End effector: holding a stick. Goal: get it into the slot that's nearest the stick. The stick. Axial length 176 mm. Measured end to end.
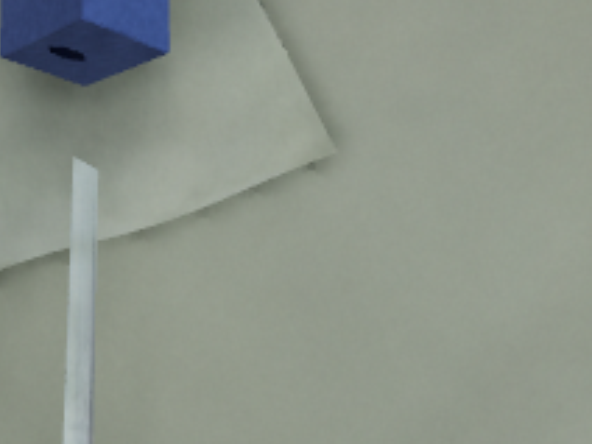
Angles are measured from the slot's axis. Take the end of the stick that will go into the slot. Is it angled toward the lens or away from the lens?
Away from the lens

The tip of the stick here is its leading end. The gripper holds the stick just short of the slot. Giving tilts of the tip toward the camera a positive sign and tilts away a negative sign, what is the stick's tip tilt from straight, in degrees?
-21°

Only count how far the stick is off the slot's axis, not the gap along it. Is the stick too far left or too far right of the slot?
right

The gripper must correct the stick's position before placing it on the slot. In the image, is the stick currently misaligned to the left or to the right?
To the right
